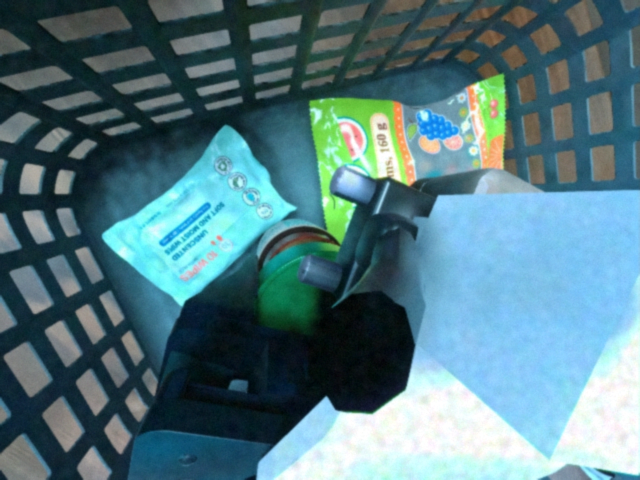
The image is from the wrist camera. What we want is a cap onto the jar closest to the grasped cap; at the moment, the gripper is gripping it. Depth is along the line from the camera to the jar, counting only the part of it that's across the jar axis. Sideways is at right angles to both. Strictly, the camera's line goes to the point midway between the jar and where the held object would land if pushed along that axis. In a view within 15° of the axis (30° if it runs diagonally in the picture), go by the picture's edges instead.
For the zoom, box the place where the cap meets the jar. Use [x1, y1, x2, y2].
[190, 210, 400, 420]
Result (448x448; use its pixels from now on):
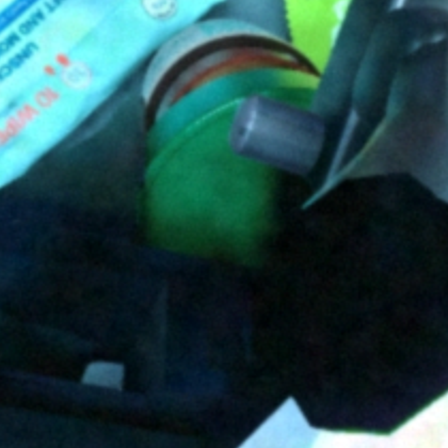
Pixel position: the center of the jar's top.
(255, 152)
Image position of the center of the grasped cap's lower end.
(265, 206)
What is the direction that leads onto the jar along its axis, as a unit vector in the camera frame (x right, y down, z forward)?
[-0.22, -0.17, 0.96]
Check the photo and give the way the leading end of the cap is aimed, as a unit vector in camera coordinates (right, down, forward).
[-0.23, -0.16, 0.96]
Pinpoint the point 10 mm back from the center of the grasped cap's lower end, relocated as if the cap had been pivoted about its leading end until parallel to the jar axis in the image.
(274, 224)
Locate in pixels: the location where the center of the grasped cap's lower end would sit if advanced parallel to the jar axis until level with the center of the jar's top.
(241, 158)
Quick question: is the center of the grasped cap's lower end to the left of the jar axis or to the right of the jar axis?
Left
